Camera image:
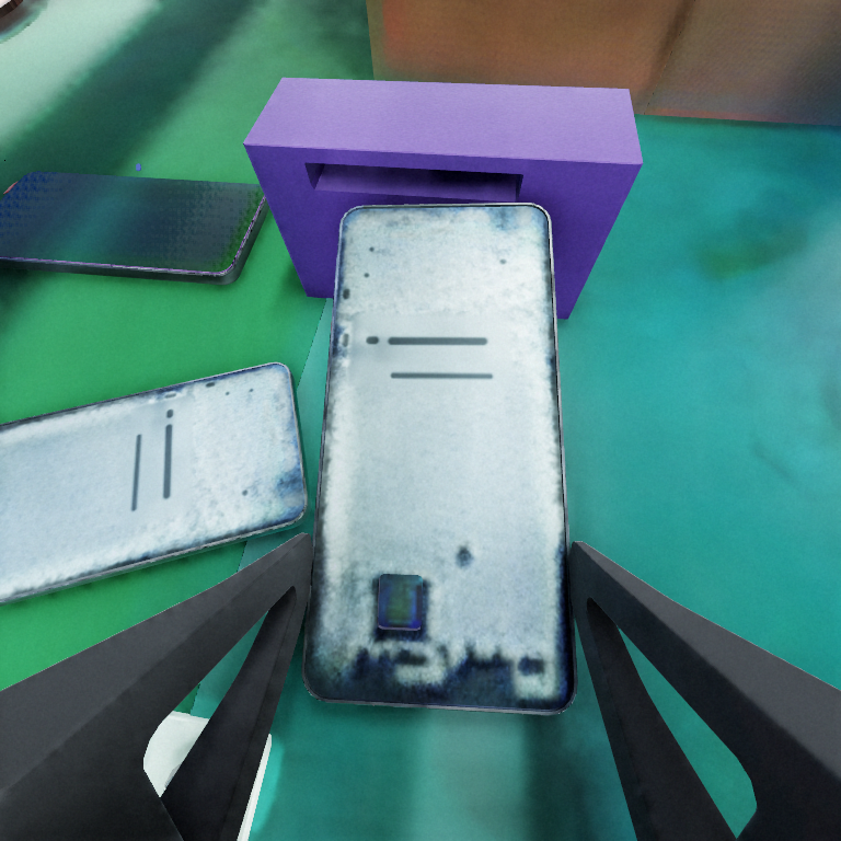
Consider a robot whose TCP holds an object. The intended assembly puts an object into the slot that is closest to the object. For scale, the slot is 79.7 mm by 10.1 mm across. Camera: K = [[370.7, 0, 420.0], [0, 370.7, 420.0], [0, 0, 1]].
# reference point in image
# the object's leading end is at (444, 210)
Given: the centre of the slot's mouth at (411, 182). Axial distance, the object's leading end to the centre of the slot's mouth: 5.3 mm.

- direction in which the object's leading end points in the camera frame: [0.03, -0.98, 0.22]
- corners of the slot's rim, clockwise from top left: (304, 162), (523, 174), (517, 202), (312, 189)
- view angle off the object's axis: 48°

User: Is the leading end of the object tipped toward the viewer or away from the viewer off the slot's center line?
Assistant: toward

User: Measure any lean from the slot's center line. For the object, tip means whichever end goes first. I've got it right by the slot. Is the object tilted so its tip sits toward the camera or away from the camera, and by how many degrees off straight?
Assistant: Tip toward the camera, 12°
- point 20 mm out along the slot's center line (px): (403, 218)
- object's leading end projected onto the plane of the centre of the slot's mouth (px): (445, 201)

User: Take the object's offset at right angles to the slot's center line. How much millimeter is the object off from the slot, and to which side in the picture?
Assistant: 13.9 mm to the right

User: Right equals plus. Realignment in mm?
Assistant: -13.9 mm
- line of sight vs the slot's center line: 33°
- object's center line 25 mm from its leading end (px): (443, 269)

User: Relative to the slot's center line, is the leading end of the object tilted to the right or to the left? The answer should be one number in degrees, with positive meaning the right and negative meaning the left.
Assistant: -8

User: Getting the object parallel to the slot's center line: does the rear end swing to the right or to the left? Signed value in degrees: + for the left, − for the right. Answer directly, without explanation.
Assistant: +8

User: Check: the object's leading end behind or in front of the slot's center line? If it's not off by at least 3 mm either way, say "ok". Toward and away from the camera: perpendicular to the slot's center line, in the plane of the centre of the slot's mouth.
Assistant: behind

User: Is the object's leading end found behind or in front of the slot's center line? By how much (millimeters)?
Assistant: 3.7 mm behind

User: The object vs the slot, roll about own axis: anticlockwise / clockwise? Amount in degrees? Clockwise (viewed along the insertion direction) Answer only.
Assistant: 0°

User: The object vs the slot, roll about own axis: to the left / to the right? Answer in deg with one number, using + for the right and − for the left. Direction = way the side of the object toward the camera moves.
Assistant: 0
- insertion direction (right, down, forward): [0.14, -0.89, 0.43]
